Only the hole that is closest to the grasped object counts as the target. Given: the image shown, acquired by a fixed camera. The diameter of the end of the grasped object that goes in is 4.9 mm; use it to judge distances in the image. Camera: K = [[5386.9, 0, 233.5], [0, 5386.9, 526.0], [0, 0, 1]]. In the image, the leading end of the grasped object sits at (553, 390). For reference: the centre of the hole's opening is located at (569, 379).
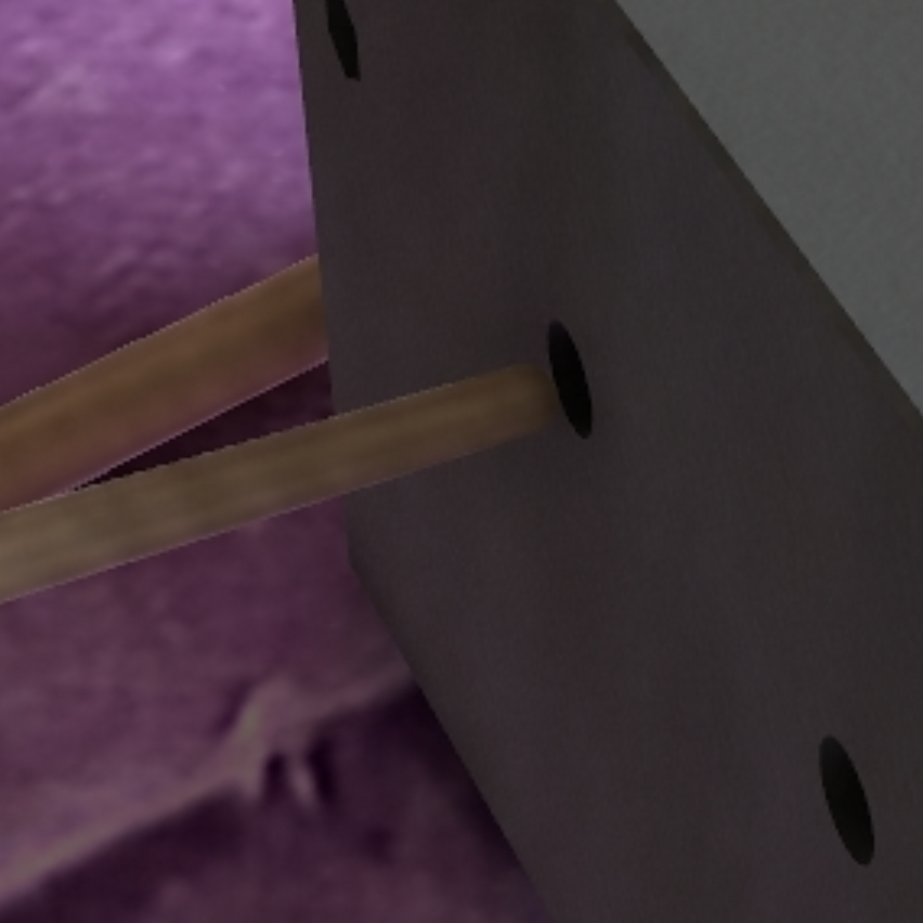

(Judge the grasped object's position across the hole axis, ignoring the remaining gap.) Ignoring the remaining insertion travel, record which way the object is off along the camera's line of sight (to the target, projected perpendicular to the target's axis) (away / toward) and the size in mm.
Toward, 3 mm

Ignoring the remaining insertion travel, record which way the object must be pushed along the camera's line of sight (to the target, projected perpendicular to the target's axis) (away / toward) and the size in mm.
Away, 3 mm

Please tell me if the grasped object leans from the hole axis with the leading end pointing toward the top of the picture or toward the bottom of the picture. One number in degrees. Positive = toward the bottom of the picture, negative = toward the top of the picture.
-1

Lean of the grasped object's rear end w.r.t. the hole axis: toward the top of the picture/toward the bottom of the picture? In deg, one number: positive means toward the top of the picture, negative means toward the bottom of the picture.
-1

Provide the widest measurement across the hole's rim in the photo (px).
123 px

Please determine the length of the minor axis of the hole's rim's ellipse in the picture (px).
32 px

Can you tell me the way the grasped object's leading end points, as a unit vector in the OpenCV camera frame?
[0.94, -0.28, 0.20]

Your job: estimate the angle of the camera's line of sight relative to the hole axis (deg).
75°

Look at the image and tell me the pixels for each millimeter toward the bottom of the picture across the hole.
17.1

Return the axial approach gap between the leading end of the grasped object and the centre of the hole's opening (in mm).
2 mm

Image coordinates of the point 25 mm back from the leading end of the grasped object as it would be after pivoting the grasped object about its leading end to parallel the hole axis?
(143, 505)

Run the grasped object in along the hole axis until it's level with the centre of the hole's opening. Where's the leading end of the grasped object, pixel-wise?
(584, 381)

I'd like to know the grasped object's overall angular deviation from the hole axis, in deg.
1°
